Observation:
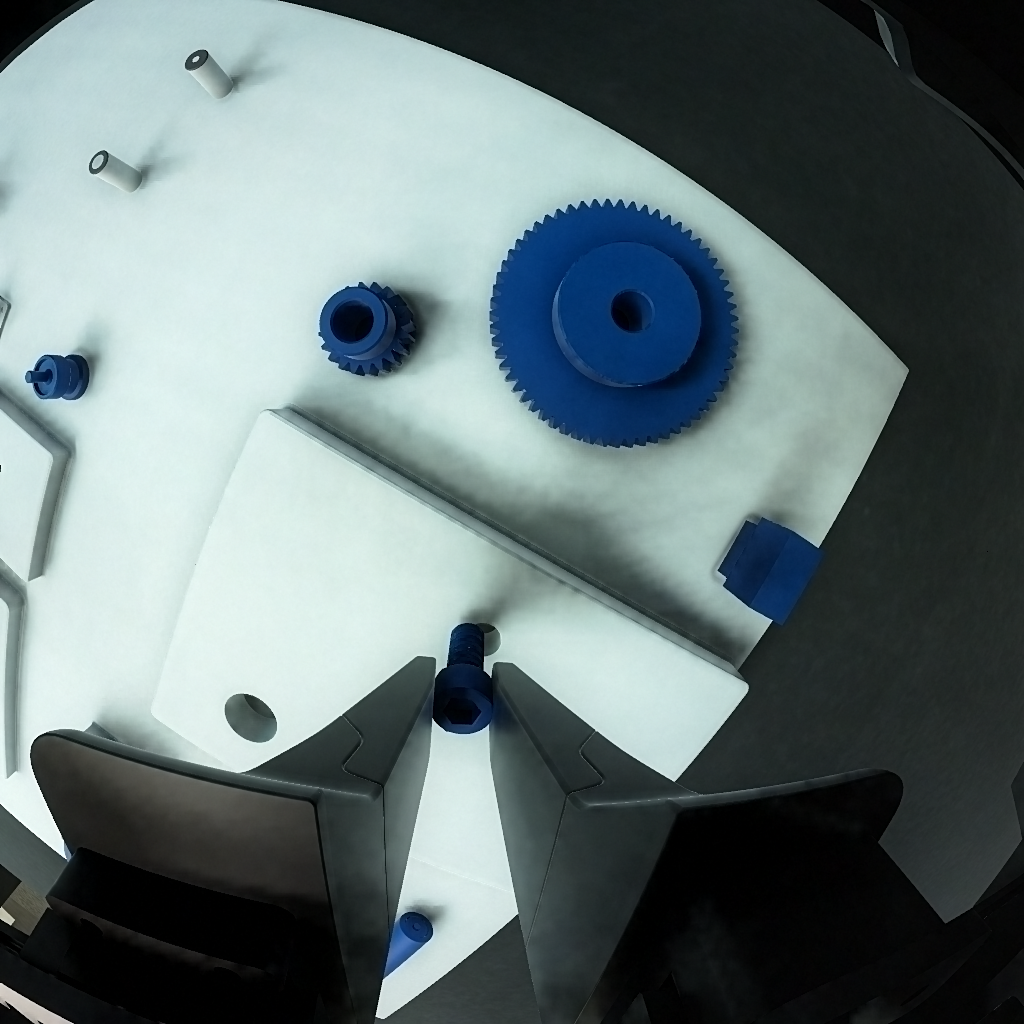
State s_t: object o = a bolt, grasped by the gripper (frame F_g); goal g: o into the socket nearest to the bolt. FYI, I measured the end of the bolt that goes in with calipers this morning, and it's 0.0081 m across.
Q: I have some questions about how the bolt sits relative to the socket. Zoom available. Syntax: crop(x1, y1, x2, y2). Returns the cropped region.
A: crop(390, 570, 530, 710)
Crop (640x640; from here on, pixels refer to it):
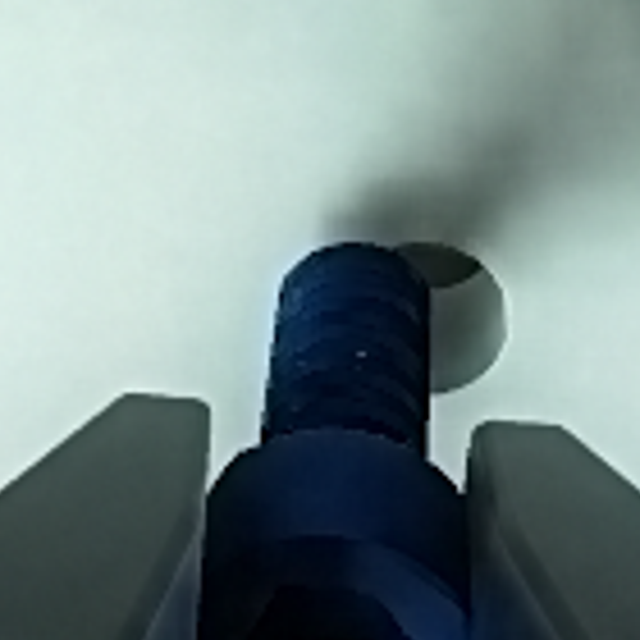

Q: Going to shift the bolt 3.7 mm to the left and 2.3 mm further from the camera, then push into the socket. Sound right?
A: Not yet. That move goes the wrong way. Swing the bolt's rear end 8° nearer to the camera, pivoting on its leading end. Move the bolt 3.7 mm to the right and 2.3 mm further from the camera. Then guide it straight in.

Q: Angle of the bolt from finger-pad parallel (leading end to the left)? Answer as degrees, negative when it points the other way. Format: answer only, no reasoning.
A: -3

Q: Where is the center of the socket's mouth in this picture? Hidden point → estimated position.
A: (424, 320)

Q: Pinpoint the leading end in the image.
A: (354, 300)

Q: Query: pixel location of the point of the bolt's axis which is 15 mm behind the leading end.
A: (342, 468)

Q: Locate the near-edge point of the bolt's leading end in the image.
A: (358, 234)

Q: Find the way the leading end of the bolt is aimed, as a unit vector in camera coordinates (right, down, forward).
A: [-0.03, -0.32, 0.95]

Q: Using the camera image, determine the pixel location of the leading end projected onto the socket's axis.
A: (423, 343)

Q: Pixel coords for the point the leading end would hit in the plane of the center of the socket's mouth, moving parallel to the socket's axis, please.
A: (356, 278)

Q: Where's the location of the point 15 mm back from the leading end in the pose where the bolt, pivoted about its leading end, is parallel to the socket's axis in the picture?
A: (343, 432)
